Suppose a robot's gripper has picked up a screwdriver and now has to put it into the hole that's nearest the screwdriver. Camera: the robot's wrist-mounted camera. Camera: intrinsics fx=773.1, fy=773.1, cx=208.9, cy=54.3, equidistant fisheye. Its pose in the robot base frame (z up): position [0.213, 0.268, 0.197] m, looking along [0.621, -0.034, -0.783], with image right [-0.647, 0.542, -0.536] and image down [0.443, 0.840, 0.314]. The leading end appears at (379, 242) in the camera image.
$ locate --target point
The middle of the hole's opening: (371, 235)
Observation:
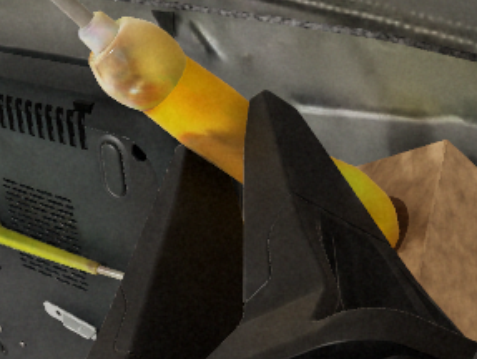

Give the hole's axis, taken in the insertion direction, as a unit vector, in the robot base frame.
[0.00, 0.87, -0.48]
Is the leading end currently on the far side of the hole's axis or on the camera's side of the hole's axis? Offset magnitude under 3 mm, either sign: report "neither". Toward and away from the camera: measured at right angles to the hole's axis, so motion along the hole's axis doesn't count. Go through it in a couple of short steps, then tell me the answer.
Leading end at (379, 242), hole at (371, 235)
Gap along the axis ≈ 2.0 mm
Pushed straight in, it lands at (385, 246)
Its miss has a component of 17.4 px towards the camera
Scale that way ≈ 2.57 px/mm
Offset = 17.4 / 2.57 = 6.8 mm
=> Camera's side
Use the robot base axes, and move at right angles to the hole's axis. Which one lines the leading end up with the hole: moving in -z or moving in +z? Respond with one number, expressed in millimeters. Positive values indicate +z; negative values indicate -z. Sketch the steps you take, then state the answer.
Move down in the image ≈ 0.0 mm, along [0.70, 0.34, 0.62]
Move away from the camera ≈ 6.8 mm, along [0.71, -0.34, -0.61]
z: 0.0 × 0.62 + 6.8 × -0.61 = -4.1 mm
=> -4.1
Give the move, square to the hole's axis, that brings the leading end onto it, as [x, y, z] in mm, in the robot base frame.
[4.8, -2.3, -4.2]
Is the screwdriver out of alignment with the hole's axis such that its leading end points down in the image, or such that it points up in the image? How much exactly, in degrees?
Down, 1°
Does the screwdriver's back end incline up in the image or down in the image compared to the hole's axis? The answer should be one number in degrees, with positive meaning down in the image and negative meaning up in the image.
-1
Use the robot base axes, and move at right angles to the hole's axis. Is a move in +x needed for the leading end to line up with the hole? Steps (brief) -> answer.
Move down in the image ≈ 0.0 mm, along [0.70, 0.34, 0.62]
Move away from the camera ≈ 6.8 mm, along [0.71, -0.34, -0.61]
x: 0.0 × 0.7 + 6.8 × 0.71 = 4.8 mm
=> Yes
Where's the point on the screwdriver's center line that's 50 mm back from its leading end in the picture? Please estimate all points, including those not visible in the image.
(227, 125)
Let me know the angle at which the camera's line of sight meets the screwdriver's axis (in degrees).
51°
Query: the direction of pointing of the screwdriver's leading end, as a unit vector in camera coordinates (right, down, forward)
[0.73, 0.59, 0.35]
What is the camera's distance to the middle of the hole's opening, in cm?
19.1 cm
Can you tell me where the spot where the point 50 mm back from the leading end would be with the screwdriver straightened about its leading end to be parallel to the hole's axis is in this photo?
(225, 128)
